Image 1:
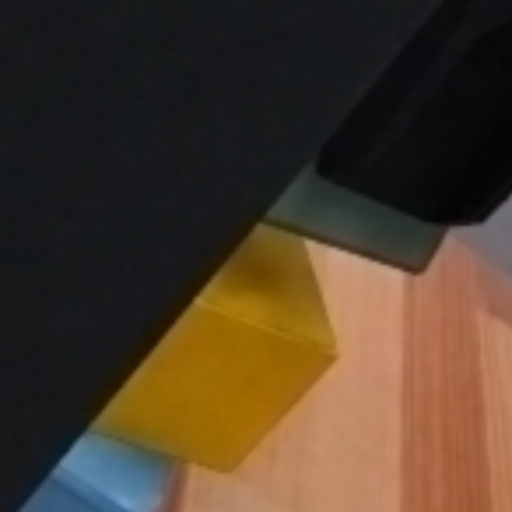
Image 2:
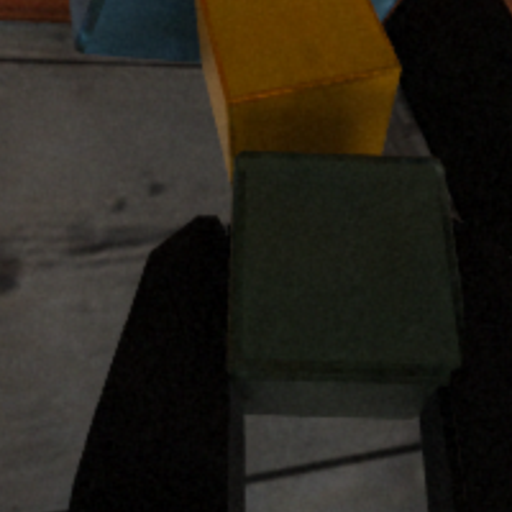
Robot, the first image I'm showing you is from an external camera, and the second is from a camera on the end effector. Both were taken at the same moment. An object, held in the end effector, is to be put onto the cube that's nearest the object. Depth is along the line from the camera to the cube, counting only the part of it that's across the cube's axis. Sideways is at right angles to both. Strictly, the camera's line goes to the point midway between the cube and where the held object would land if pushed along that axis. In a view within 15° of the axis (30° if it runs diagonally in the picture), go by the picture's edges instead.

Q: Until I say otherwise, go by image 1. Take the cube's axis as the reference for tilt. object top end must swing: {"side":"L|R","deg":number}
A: {"side":"R","deg":12.9}
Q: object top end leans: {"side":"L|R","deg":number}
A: {"side":"L","deg":12.9}
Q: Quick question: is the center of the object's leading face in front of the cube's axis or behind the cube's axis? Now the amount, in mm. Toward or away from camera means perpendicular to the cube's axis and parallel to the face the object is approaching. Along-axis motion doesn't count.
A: 1.8 mm behind
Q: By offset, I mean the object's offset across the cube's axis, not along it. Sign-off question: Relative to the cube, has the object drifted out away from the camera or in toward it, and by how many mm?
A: Out away from the camera, 1.8 mm
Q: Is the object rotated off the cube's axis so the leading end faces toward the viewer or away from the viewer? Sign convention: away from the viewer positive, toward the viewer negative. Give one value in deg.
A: -8.7
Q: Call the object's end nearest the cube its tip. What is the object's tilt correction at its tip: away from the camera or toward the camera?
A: The tip needs 8.7° away from the camera.
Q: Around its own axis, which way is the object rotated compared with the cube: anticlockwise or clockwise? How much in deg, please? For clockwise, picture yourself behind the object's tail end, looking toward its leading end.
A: 2.6° clockwise
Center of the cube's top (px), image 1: (250, 259)
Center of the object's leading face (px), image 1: (301, 205)
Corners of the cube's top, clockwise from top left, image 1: (157, 164), (304, 229), (346, 357), (186, 295)
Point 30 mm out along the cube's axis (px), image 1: (377, 111)
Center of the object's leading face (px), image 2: (326, 192)
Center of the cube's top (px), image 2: (312, 135)
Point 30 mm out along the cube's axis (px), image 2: (374, 316)
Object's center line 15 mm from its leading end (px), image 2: (330, 293)
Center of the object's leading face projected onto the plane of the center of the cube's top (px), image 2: (306, 131)
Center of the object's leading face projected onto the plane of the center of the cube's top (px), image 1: (257, 257)
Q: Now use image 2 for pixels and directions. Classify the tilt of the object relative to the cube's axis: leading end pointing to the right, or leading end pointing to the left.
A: Right
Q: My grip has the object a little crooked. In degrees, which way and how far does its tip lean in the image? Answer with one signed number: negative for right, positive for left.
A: -15.3°
